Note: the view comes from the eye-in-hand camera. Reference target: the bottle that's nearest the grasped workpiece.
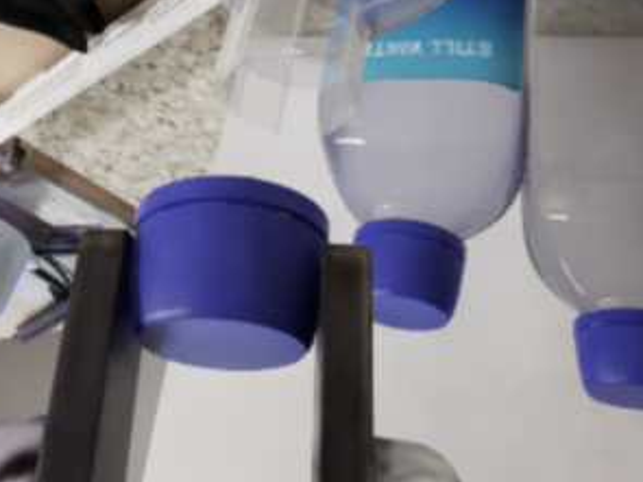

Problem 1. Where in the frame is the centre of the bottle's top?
[284, 97]

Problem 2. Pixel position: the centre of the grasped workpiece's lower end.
[233, 218]

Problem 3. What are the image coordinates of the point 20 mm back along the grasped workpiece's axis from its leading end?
[222, 337]

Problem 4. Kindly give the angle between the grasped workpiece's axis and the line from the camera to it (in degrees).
63 degrees

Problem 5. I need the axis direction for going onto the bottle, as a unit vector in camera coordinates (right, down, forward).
[0.20, -0.83, 0.52]

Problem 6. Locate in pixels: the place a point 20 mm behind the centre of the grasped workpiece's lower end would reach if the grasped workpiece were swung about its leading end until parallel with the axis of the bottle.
[205, 335]

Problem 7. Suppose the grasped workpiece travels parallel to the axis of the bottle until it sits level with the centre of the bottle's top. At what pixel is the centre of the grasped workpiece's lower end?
[260, 105]

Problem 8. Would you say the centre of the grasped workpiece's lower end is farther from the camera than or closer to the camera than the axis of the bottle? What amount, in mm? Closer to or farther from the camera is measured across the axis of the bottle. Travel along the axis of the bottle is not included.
Farther, 4.1 mm

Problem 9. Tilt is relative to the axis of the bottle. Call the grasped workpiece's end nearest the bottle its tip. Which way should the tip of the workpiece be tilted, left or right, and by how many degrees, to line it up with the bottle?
Right, 8 degrees

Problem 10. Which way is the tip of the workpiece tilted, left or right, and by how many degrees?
Left, 8 degrees
